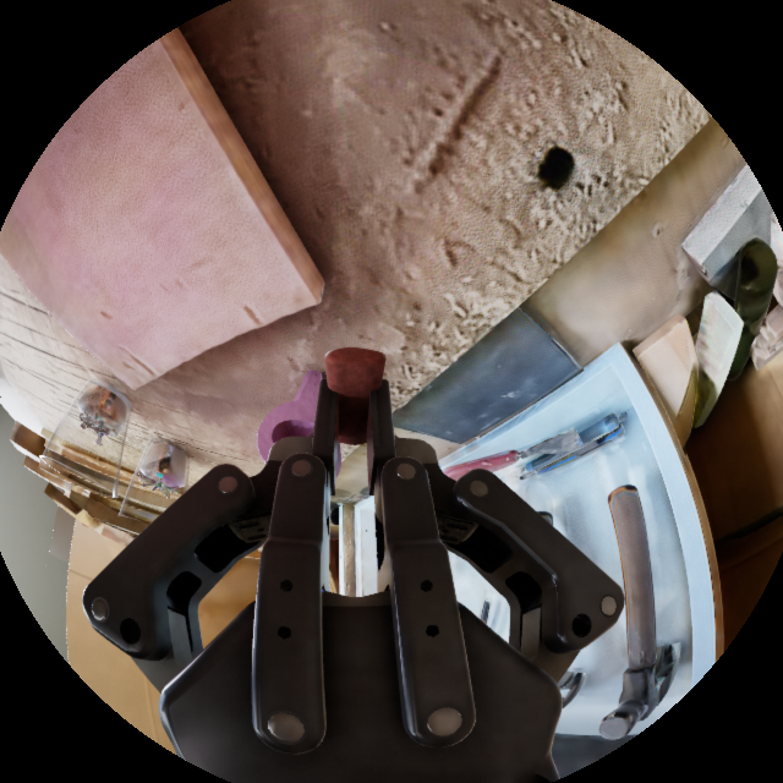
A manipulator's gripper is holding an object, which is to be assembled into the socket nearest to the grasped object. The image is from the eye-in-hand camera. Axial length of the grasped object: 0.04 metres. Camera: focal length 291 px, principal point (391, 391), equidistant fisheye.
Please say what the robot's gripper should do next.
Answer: Swing the object's tail end 4° left and 12° towards the camera, pivoting on its leading end. Shift the object 23.8 mm left and 10.4 mm away from the camera. Then guide it straight in.
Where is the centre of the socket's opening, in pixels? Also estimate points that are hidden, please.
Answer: (296, 434)
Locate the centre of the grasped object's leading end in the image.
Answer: (352, 435)
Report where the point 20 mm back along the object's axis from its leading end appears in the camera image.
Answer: (353, 400)
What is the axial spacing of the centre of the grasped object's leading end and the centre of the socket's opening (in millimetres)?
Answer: 9.1
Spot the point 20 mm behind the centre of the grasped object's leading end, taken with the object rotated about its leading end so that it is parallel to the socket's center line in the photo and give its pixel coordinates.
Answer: (351, 409)
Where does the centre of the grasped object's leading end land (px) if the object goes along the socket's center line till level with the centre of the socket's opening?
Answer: (352, 444)
